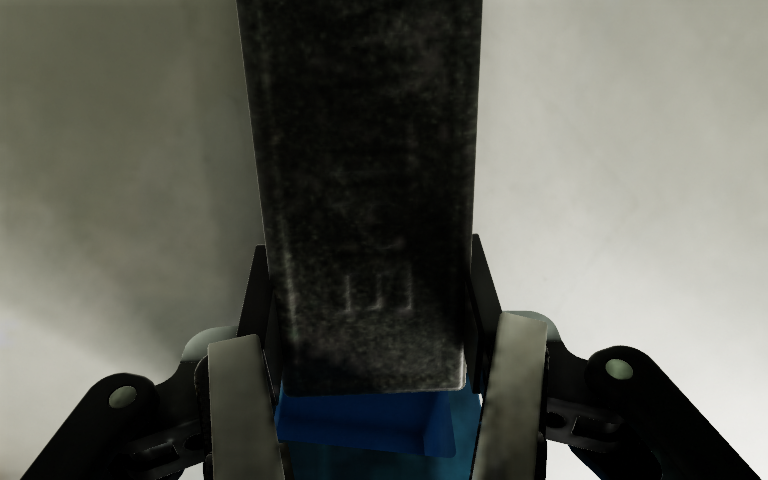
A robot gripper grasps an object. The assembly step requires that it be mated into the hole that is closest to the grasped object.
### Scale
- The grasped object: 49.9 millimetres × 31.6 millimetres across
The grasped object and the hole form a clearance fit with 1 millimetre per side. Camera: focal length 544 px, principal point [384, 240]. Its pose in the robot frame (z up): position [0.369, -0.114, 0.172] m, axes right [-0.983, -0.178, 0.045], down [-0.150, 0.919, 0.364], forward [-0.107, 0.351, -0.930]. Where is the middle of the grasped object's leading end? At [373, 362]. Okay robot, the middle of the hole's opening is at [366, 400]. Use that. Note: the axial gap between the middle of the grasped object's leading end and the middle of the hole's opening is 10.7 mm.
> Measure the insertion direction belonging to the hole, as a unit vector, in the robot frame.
[0.00, 0.98, -0.20]

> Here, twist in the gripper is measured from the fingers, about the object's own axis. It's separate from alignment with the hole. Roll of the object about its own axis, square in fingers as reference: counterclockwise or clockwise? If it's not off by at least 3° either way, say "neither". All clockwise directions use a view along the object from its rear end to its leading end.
neither

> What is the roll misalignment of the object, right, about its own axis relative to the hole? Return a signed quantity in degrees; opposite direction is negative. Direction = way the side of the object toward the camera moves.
1.1

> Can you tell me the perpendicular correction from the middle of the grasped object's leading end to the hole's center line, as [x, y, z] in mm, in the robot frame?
[0.3, 1.0, 5.1]

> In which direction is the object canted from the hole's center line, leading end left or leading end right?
Right

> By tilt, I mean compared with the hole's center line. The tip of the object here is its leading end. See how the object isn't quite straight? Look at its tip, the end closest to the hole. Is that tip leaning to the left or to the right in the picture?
Right

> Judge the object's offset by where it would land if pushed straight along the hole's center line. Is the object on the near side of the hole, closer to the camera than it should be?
No

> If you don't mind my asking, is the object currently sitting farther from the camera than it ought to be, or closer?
farther

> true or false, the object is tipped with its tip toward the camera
true

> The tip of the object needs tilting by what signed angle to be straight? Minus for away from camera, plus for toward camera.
-7.0°

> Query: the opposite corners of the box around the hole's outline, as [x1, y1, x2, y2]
[270, 349, 457, 459]

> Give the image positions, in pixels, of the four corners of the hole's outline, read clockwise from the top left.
[287, 349], [444, 369], [457, 459], [270, 438]

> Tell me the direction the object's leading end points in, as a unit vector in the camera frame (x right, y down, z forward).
[0.02, 0.92, 0.40]

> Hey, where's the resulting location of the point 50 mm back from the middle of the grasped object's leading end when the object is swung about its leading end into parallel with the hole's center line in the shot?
[408, 219]

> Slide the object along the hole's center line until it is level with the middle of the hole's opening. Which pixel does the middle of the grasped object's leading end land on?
[367, 387]
